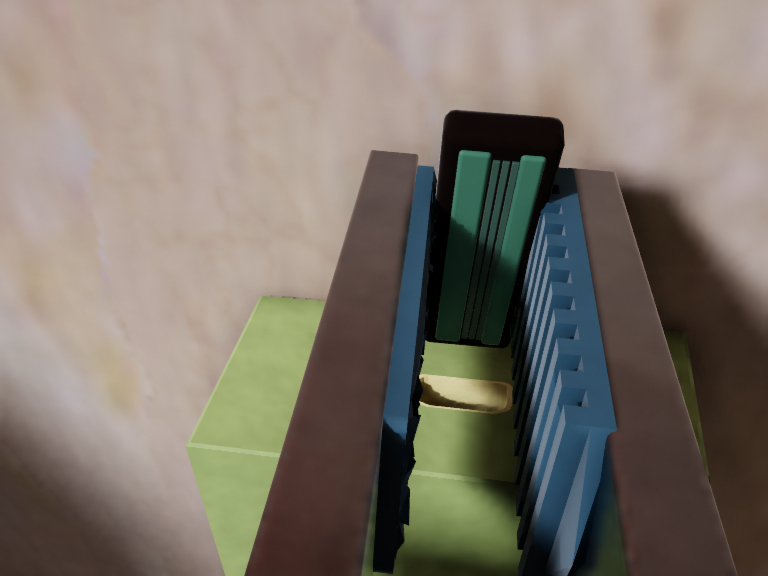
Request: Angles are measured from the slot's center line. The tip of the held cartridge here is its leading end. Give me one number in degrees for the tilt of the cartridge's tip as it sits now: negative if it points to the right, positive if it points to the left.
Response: +5°

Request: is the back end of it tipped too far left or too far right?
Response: right

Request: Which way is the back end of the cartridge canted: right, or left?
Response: It's canted right.

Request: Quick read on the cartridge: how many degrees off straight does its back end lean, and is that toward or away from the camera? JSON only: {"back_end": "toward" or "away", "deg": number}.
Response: {"back_end": "toward", "deg": 15}

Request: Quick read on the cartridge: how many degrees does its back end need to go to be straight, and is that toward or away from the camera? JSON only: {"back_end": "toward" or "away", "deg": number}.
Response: {"back_end": "away", "deg": 15}

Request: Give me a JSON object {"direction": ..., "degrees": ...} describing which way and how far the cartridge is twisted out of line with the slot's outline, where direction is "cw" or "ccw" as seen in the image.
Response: {"direction": "ccw", "degrees": 5}

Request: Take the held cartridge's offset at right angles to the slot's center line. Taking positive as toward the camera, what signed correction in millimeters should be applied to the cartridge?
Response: +2.6 mm

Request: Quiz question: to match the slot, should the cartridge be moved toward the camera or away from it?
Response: Toward it

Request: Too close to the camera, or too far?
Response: Too far.
